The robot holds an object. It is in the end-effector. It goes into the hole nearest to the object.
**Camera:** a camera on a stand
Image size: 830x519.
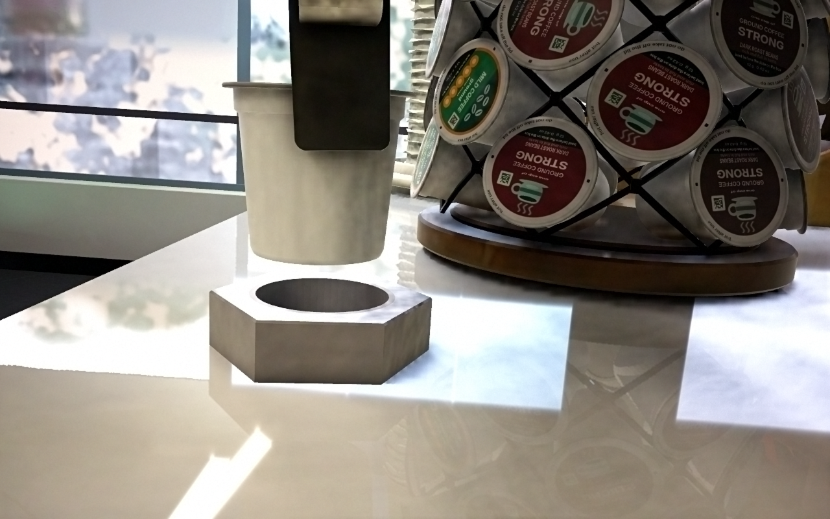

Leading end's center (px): (317, 252)
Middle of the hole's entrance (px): (323, 293)
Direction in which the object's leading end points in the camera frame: [-0.05, 0.98, 0.21]
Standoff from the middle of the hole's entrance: 14.7 mm
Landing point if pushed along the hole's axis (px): (316, 303)
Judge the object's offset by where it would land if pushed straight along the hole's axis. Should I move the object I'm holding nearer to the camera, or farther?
I should move it farther.
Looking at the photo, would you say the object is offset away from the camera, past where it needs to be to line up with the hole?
No
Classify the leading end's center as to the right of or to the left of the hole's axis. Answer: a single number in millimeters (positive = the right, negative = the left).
-1.9
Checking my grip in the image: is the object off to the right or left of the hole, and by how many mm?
Left, 1.9 mm
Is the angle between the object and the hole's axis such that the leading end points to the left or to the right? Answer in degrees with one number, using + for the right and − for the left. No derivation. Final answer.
1
